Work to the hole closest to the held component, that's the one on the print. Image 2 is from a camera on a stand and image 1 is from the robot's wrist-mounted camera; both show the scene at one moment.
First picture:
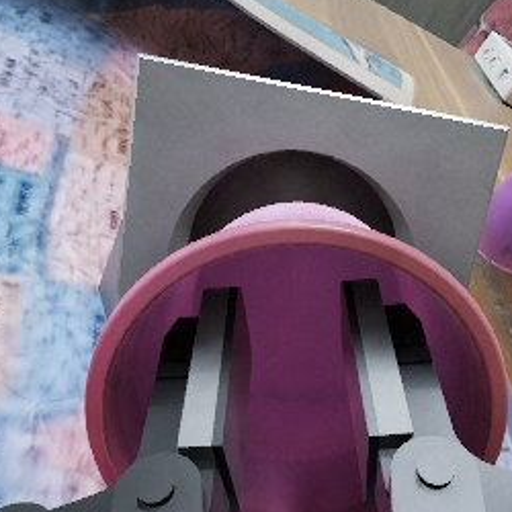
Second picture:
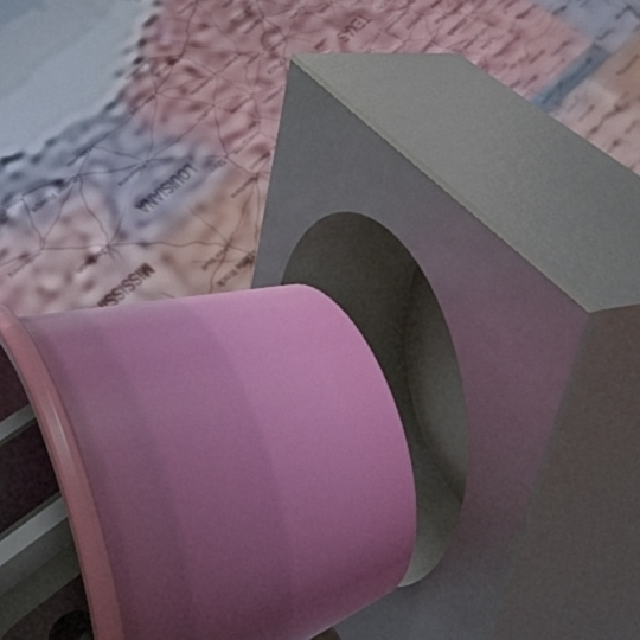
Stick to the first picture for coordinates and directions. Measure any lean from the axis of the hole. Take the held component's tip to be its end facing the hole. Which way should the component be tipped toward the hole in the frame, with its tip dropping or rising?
dropping

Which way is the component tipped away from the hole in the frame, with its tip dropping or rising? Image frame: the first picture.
rising

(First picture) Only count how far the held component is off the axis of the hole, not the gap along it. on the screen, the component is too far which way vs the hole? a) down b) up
a

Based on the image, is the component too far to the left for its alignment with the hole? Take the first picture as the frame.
No
